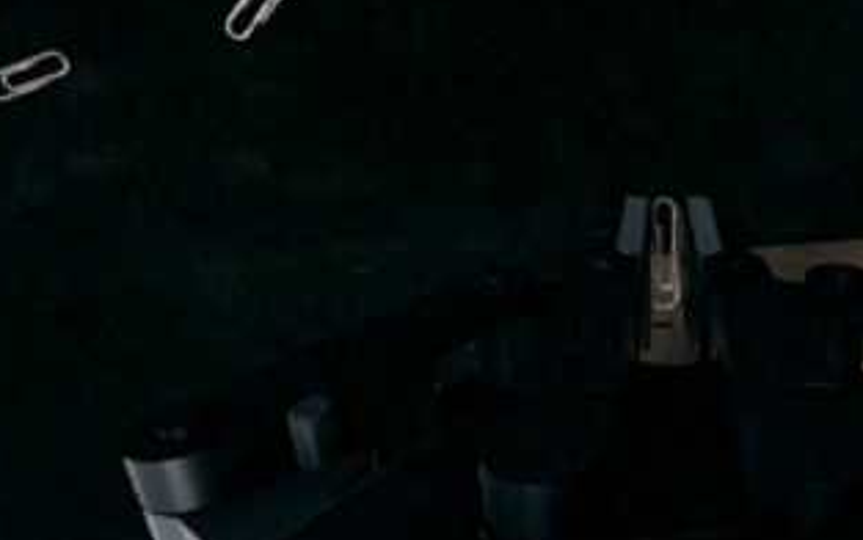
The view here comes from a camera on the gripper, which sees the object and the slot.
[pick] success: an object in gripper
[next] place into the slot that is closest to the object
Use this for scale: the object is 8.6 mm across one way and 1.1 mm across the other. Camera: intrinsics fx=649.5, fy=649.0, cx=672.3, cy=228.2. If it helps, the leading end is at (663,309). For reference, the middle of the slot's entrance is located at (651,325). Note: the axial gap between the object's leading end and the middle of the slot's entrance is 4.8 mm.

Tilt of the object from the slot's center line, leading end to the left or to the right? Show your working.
Leading end at (663,309)
20 mm back along its center line: (665,233)
If it were straight, that would be at (656,237)
The difference has a component of 10.0 px to the right
At about 4.0 px/mm, that's 10.0 / 4.0 = 2.5 mm
Its tail end leans asin(2.5 / 20) = 7° that way, so its leading end points to the left
So: left
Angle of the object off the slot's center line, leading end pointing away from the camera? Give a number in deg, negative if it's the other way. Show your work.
If it were straight, the object would be seen about 63° from end-on
It's seen about 73° from end-on
Its tail end leans 73 - 63 = 10° further from the camera, so its leading end points nearer to the camera
So: -10
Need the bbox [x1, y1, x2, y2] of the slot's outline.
[631, 321, 670, 329]
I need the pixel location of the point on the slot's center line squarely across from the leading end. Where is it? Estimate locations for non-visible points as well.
(649,309)
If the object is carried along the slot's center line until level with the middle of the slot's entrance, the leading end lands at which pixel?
(664,325)
